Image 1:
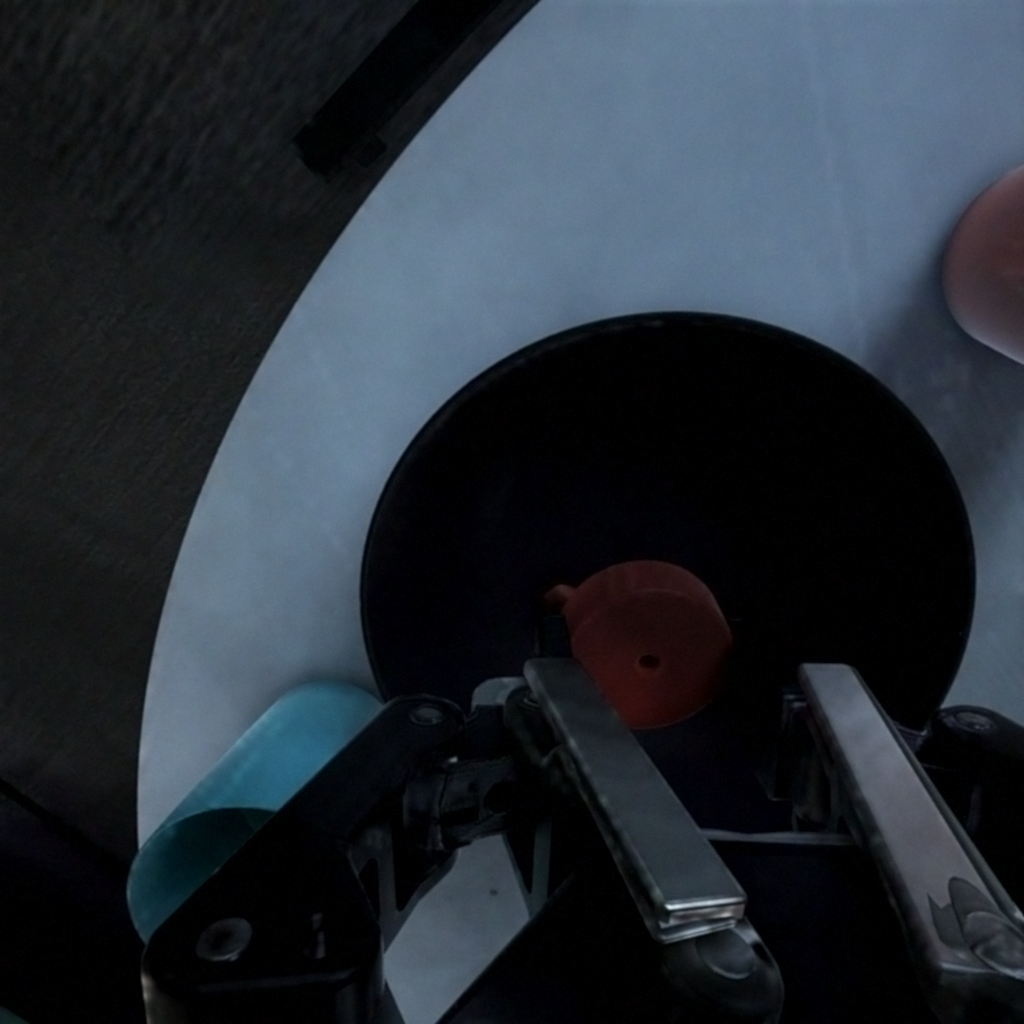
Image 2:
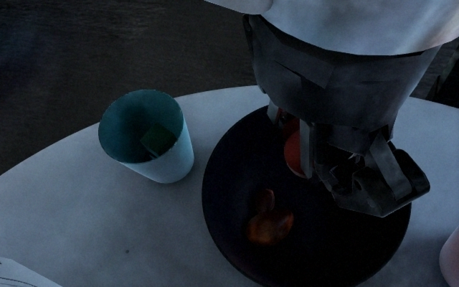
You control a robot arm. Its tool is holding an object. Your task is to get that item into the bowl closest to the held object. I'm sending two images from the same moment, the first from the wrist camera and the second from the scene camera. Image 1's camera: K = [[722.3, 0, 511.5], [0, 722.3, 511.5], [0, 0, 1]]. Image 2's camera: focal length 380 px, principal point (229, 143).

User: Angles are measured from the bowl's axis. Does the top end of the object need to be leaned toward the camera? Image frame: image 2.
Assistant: No

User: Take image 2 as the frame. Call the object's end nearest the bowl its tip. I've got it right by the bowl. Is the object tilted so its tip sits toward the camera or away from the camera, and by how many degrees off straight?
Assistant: Tip away from the camera, 7°

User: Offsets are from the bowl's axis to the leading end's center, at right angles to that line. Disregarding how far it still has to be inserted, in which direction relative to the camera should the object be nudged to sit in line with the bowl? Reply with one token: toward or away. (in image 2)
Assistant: toward

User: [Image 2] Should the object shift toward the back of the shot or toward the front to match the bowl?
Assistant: Toward the front

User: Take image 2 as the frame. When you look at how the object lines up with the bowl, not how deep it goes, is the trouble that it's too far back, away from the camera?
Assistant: Yes

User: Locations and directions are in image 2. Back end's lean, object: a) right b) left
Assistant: b

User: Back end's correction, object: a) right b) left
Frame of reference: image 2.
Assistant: a

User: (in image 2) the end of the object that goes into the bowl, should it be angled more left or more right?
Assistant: left

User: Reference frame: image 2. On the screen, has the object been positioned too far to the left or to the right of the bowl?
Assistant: It has been positioned too far to the right.
